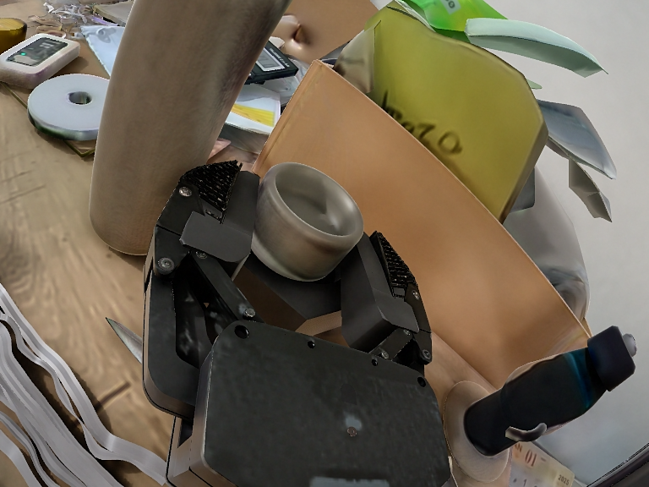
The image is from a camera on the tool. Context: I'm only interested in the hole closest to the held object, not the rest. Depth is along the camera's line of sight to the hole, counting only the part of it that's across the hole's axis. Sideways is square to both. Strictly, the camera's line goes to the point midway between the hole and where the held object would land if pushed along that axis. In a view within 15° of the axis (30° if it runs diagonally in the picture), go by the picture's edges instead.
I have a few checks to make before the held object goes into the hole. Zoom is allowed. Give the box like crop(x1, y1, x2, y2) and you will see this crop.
crop(150, 90, 380, 320)
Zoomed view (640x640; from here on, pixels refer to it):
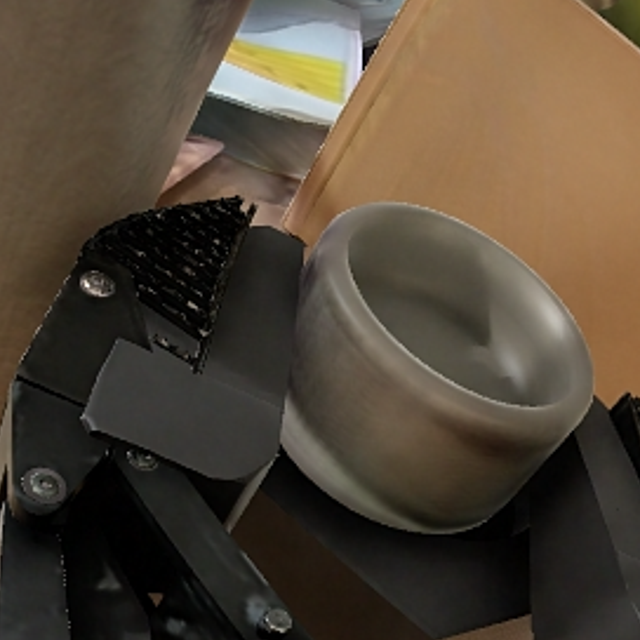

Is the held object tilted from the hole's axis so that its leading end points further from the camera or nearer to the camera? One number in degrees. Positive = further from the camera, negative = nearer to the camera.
0

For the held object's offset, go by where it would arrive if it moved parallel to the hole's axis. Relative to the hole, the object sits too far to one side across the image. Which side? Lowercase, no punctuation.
left

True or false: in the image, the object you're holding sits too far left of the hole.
True

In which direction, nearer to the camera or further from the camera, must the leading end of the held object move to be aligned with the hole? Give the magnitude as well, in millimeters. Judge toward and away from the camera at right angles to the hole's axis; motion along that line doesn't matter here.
Further, 11 mm

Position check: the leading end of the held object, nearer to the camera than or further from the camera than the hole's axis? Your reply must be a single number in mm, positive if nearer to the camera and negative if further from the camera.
+11

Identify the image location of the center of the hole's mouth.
(433, 423)

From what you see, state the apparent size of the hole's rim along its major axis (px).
279 px

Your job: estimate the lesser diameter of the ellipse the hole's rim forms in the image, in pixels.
169 px

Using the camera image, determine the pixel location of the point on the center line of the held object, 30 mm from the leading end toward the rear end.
(454, 324)

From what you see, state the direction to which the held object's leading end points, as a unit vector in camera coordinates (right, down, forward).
[-0.52, 0.63, 0.57]

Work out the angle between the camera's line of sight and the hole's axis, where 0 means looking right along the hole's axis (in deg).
53°

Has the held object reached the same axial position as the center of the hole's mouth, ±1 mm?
Yes

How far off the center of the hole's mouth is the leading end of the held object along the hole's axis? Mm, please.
1 mm

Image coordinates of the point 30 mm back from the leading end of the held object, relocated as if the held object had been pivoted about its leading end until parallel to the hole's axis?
(455, 326)

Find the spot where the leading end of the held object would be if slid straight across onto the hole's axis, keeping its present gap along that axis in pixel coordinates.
(435, 421)

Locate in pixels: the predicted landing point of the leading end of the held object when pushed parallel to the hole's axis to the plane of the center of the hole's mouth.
(382, 424)
